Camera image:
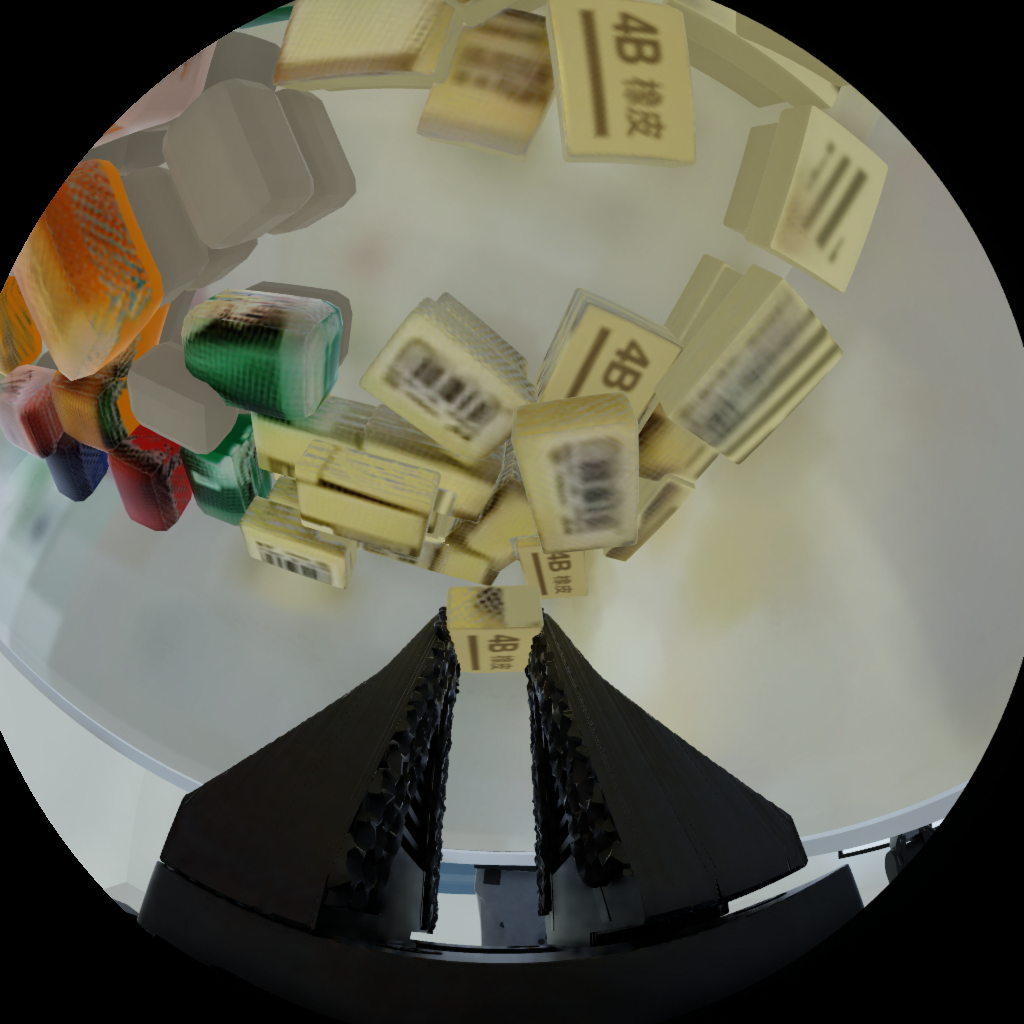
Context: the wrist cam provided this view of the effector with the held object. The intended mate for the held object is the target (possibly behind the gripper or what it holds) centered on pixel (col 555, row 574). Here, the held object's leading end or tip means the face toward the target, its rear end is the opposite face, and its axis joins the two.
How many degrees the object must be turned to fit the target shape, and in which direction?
14° counterclockwise
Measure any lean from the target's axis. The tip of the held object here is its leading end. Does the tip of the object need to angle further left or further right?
Further right
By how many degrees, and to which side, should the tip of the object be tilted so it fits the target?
6° to the right
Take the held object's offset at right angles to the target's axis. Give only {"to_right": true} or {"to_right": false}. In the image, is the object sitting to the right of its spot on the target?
{"to_right": false}
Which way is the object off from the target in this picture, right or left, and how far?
Left, 16 mm
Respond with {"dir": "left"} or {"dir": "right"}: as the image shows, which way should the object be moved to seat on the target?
{"dir": "right"}
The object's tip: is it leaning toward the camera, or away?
toward
